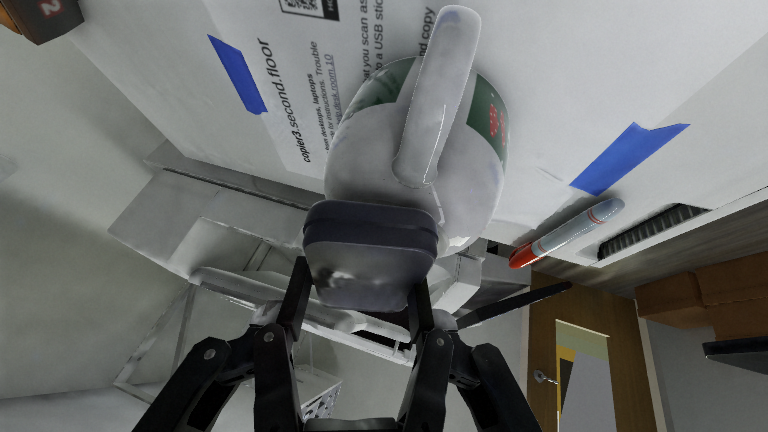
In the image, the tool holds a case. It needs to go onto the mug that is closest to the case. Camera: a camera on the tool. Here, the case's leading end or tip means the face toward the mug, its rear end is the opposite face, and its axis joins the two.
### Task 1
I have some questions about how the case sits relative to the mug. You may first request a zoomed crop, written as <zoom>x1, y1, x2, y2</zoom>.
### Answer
<zoom>220, 100, 490, 370</zoom>
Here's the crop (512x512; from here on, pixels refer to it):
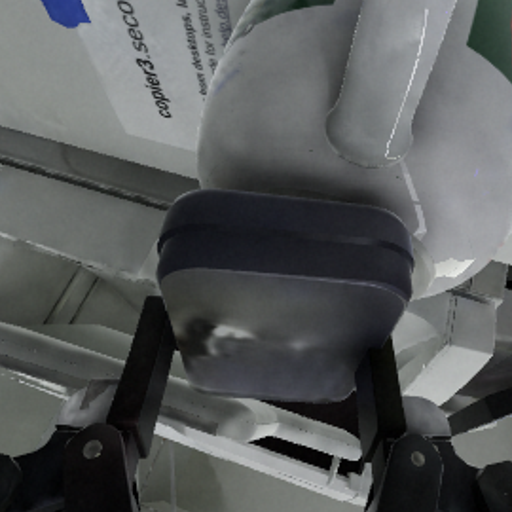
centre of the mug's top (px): [324, 259]
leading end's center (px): [281, 290]
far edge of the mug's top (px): [310, 293]
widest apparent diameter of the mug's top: 214 px
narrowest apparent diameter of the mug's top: 91 px
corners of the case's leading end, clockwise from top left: [164, 179], [424, 204], [346, 352], [196, 342]
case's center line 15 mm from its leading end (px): [278, 336]
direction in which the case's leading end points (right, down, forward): [0.02, -0.81, 0.59]
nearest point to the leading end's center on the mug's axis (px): [312, 296]
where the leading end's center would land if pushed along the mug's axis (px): [295, 254]
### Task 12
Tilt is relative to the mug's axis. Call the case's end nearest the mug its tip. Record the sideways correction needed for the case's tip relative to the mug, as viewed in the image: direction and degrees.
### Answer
Right, 15°
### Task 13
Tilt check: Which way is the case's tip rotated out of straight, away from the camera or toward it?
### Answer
The tip is rotated 9° away from the camera.
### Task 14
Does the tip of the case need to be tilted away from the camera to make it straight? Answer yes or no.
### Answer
no
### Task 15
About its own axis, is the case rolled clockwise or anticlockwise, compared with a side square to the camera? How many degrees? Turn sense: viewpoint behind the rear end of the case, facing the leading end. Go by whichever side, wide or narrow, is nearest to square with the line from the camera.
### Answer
3° clockwise
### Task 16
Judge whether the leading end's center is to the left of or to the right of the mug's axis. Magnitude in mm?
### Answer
10 mm left
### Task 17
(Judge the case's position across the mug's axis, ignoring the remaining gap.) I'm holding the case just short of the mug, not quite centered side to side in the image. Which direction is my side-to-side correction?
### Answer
Rightward.
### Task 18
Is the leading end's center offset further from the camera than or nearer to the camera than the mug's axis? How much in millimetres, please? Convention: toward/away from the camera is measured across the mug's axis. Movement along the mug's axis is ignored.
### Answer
4 mm further
